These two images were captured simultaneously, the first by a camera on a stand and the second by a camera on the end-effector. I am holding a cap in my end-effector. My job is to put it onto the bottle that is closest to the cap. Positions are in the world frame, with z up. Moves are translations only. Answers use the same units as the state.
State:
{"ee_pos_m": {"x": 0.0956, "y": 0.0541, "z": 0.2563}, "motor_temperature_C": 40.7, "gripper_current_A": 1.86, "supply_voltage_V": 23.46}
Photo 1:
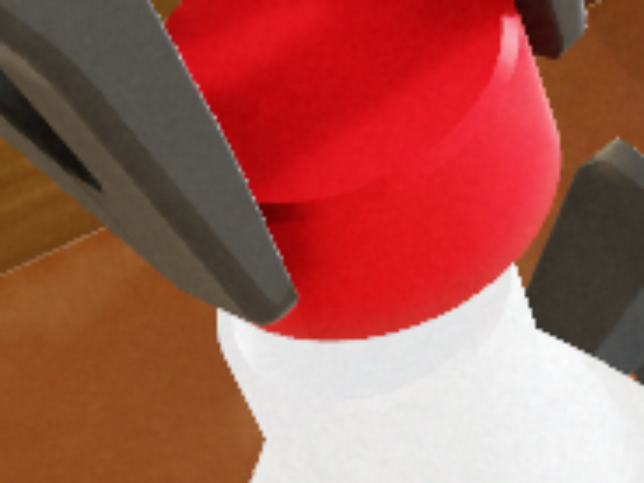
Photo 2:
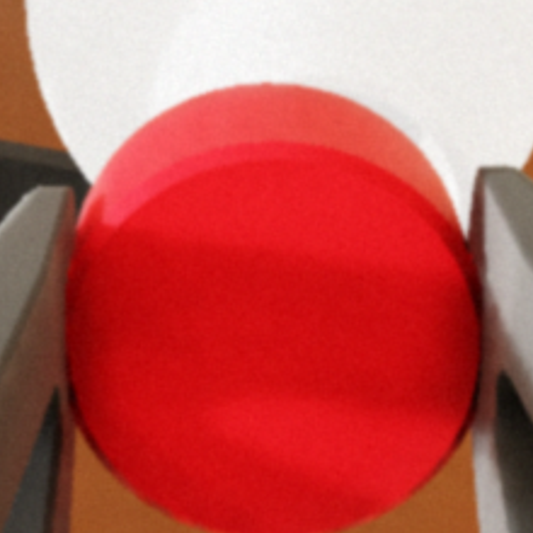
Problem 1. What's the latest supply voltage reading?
23.46 V
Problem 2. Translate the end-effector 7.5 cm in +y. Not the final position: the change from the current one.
{"x": 0.0000, "y": 0.0750, "z": 0.0000}
